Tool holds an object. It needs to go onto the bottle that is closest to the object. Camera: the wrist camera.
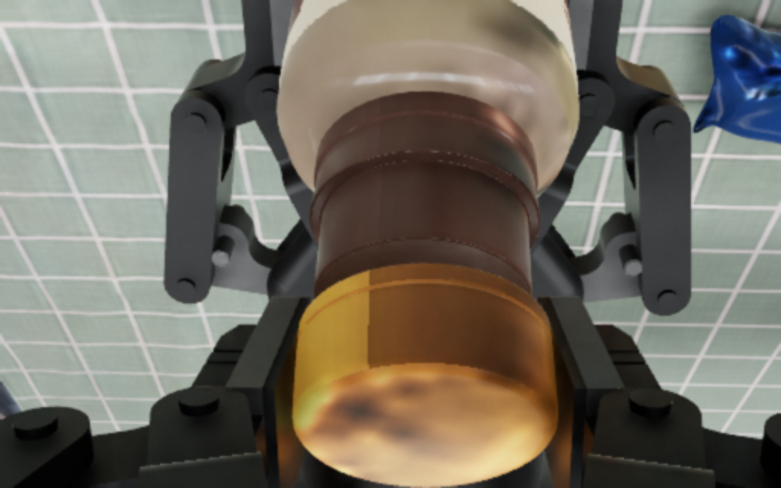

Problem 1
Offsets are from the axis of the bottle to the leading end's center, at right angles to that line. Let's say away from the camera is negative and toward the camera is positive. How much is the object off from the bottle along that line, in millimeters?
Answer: -3 mm
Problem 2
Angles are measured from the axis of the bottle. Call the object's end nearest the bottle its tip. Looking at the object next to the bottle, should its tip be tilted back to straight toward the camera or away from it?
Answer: Its tip should be tilted back toward the camera.
